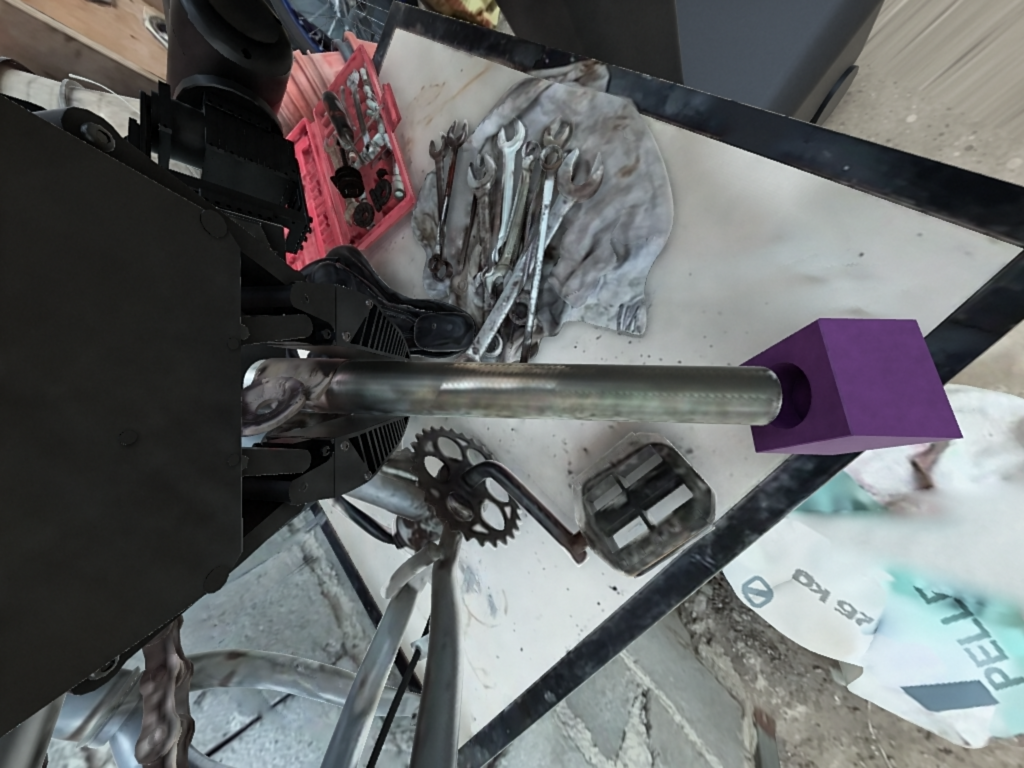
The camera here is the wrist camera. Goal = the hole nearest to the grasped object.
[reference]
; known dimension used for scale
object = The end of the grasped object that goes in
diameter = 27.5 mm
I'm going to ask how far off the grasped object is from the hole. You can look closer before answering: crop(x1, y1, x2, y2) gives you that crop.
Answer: crop(510, 240, 870, 600)
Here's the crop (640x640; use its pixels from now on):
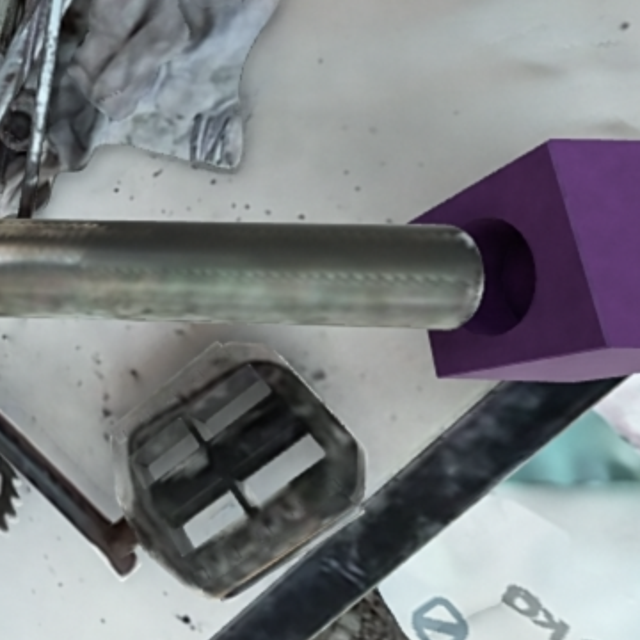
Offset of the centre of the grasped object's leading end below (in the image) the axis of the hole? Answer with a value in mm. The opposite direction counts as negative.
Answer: 0.4
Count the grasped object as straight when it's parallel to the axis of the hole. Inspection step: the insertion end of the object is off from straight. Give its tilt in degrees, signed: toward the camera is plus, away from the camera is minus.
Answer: 2°
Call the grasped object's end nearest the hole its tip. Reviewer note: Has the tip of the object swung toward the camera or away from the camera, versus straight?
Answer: The tip has swung 2° toward the camera.
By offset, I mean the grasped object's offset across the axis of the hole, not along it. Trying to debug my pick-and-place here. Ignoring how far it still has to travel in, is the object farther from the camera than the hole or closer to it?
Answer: Closer
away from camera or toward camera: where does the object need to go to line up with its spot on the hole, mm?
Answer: away from camera, 1.8 mm
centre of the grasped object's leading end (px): (446, 277)
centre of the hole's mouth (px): (483, 276)
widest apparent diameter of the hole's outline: 120 px
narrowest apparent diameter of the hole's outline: 94 px
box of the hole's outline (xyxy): [441, 217, 535, 336]
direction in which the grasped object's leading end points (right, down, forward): [1.00, 0.02, -0.07]
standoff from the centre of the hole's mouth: 11.1 mm
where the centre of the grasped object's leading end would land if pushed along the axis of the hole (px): (489, 278)
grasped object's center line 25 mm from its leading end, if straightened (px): (350, 275)
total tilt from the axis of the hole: 2 degrees
